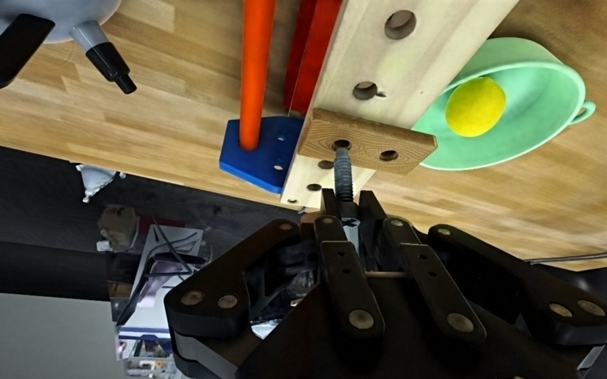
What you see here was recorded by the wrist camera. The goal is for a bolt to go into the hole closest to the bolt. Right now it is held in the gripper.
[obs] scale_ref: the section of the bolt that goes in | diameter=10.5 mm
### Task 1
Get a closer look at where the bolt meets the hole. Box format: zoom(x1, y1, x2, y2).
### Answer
zoom(270, 120, 370, 220)
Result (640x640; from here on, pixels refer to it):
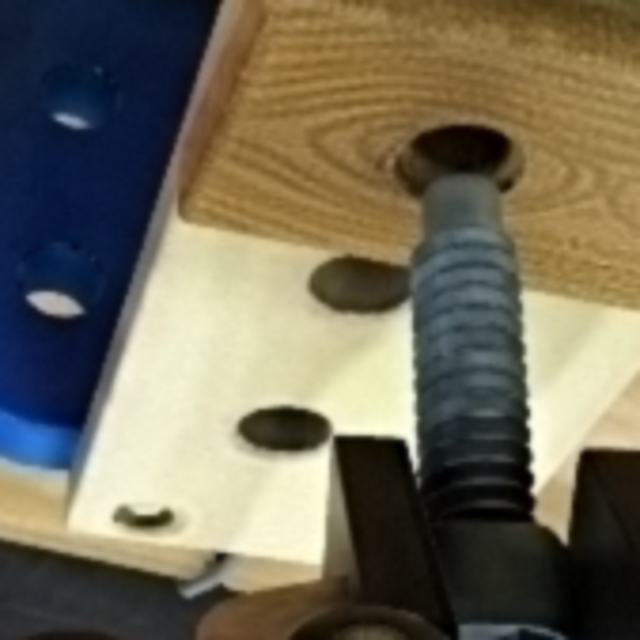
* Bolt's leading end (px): [461, 195]
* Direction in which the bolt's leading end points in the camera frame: [0.02, -0.88, 0.48]
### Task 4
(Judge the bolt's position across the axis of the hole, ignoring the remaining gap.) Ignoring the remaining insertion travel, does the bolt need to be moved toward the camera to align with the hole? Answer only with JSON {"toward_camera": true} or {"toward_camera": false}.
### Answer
{"toward_camera": false}
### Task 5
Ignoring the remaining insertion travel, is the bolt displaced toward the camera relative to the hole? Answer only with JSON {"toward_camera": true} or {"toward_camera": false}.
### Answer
{"toward_camera": true}
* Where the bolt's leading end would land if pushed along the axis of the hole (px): [459, 153]
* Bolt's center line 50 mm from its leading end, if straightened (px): [474, 637]
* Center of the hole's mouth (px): [459, 166]
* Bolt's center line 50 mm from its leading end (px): [483, 637]
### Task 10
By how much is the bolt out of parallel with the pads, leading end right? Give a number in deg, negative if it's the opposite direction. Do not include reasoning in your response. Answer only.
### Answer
0
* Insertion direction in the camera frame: [0.04, -0.88, 0.48]
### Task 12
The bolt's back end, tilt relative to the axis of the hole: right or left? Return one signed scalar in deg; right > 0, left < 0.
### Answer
+1
